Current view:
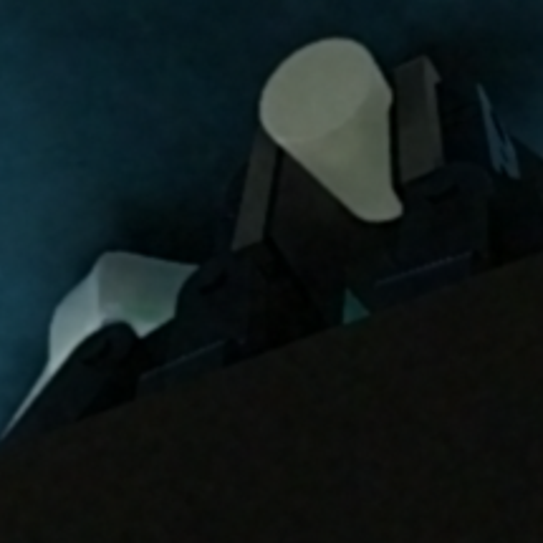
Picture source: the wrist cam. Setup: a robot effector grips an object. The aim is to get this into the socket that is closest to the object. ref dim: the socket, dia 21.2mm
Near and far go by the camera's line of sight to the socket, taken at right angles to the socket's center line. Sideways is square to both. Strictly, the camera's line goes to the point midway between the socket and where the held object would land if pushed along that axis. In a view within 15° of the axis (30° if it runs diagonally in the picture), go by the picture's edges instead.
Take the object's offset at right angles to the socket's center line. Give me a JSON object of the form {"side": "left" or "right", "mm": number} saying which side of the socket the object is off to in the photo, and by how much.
{"side": "left", "mm": 0.8}
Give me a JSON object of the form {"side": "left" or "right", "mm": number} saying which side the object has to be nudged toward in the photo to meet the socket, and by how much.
{"side": "right", "mm": 0.8}
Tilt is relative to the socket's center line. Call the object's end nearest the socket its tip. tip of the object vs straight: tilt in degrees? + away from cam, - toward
-3.8°
